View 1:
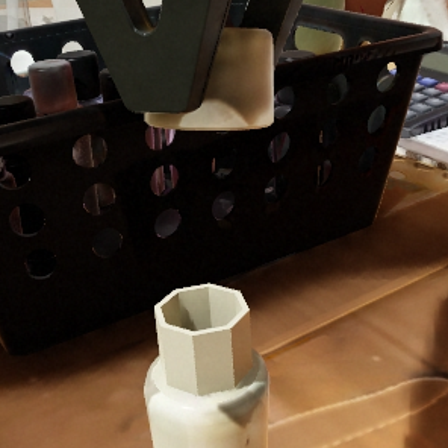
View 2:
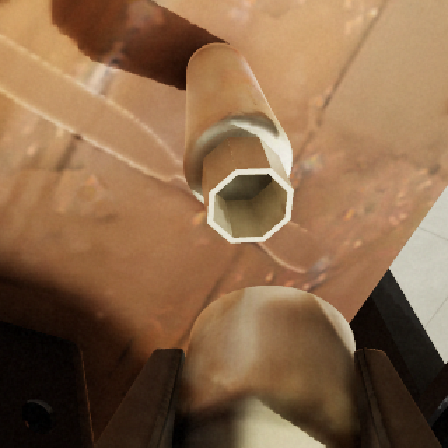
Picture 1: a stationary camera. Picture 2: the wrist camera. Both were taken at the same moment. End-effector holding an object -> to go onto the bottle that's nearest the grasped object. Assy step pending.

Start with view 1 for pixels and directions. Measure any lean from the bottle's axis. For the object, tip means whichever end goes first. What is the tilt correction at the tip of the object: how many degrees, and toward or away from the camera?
14° away from the camera
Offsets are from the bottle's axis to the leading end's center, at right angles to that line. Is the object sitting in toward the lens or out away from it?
out
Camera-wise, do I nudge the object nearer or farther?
nearer
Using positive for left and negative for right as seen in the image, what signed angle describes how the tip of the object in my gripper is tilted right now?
4°
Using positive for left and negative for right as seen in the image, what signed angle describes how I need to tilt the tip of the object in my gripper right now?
-4°
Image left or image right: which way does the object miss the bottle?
Image right
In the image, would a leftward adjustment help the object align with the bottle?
Yes
